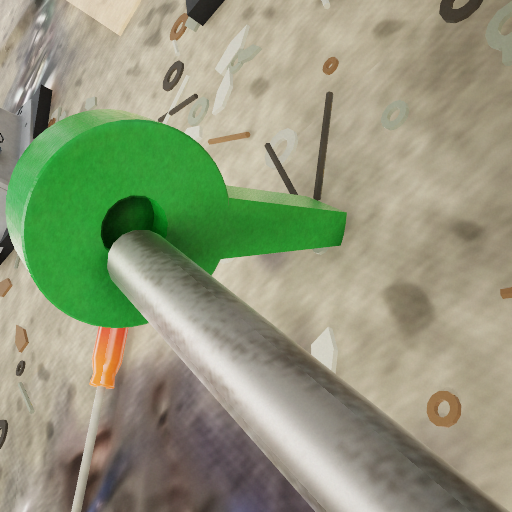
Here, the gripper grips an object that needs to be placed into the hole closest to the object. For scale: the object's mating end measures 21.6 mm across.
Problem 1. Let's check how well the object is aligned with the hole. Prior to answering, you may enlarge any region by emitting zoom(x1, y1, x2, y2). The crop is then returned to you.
zoom(40, 150, 290, 400)
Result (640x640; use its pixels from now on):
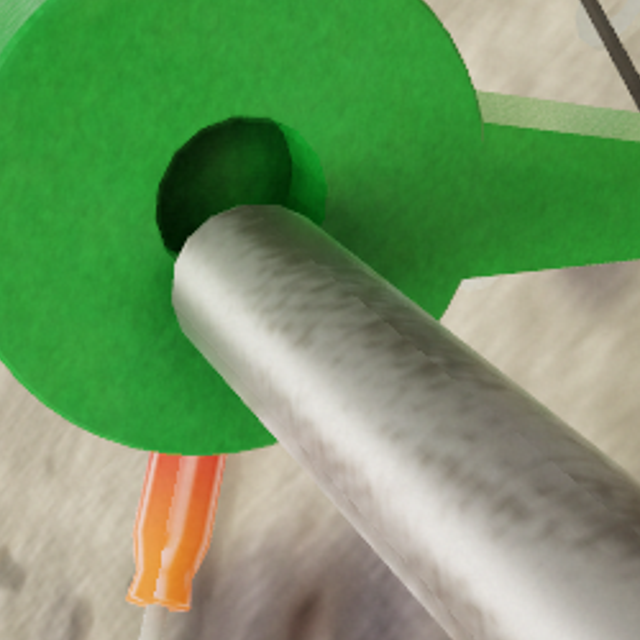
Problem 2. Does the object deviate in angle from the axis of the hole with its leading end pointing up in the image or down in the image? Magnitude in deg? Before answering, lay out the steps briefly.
Leading end at (246, 276)
50 mm back along its center line: (409, 431)
If it were straight, that would be at (406, 423)
The difference has a component of 8.5 px down in the image
At about 8.52 px/mm, that's 8.5 / 8.52 = 1.0 mm
Its tail end leans asin(1.0 / 50) = 1° that way, so its leading end points up in the image
Final answer: 1° up
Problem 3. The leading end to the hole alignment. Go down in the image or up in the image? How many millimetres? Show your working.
Leading end at (246, 276), hole at (243, 202)
Gap along the axis ≈ 0.8 mm
Pushed straight in, it lands at (244, 275)
Its miss has a component of 71.6 px down in the image
Scale that way ≈ 7.23 px/mm
Offset = 71.6 / 7.23 = 9.9 mm
Final answer: 9.9 mm up
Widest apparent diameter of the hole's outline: 180 px
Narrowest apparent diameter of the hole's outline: 162 px
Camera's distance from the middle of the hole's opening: 20.8 cm
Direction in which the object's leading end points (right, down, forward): [-0.50, -0.32, 0.80]
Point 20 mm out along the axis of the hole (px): (299, 248)
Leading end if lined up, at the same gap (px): (245, 204)
